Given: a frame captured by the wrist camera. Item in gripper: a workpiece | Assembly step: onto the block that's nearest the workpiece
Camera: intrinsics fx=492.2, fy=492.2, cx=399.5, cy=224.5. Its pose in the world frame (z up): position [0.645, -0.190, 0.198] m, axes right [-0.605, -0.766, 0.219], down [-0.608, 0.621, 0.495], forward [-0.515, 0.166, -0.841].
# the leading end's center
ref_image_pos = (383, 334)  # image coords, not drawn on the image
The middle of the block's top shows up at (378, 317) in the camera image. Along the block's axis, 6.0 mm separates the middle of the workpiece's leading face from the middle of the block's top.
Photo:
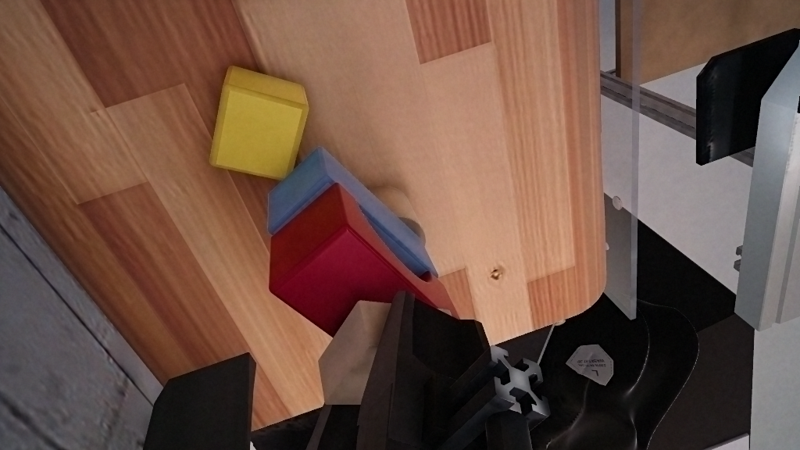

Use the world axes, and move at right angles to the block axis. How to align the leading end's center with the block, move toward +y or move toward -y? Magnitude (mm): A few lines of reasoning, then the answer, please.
Move to the right ≈ -0.2 mm, along [-0.47, -0.89, 0.00]
Move away from the viewer ≈ -1.6 mm, along [-0.89, 0.47, 0.00]
y: -0.2 × -0.89 + -1.6 × 0.47 = -0.6 mm
=> -y, 0.6 mm
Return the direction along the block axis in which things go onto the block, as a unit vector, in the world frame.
[0.00, 0.00, -1.00]
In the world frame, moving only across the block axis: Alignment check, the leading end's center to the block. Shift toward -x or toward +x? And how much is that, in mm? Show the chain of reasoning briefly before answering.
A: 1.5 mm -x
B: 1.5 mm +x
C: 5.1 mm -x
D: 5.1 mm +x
Move to the right ≈ -0.2 mm, along [-0.47, -0.89, 0.00]
Move away from the viewer ≈ -1.6 mm, along [-0.89, 0.47, 0.00]
x: -0.2 × -0.47 + -1.6 × -0.89 = 1.5 mm
=> B
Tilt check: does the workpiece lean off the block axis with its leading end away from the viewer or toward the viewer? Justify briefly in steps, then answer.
Leading end at (383, 334)
10 mm back along its center line: (392, 365)
If it were straight, that would be at (390, 360)
The difference has a component of 6.9 px away from the viewer
At about 2.58 px/mm, that's 6.9 / 2.58 = 2.7 mm
Its back end leans asin(2.7 / 10) = 16° that way, so its leading end points toward the viewer
=> toward
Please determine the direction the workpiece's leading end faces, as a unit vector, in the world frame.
[0.23, -0.13, -0.96]
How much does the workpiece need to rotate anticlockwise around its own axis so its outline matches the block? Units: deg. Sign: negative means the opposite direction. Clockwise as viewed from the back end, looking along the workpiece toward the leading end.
-27
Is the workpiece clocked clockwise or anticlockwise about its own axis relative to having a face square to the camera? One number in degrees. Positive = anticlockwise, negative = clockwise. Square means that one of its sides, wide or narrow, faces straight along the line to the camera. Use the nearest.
-35
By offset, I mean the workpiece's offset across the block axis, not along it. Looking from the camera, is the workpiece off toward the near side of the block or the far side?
Far side
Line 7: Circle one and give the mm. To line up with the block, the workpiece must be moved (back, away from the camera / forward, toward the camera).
Forward, toward the camera, 1.6 mm
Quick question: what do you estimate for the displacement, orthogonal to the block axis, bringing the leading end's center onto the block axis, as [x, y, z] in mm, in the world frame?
[1.5, -0.6, 0.0]
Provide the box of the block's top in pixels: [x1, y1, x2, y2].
[266, 225, 470, 389]
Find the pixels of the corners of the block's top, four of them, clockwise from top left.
(266, 292), (348, 225), (470, 338), (401, 389)
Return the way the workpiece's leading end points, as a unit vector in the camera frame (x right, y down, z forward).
[-0.26, -0.70, 0.67]
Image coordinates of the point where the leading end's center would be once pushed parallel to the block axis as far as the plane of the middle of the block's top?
(379, 321)
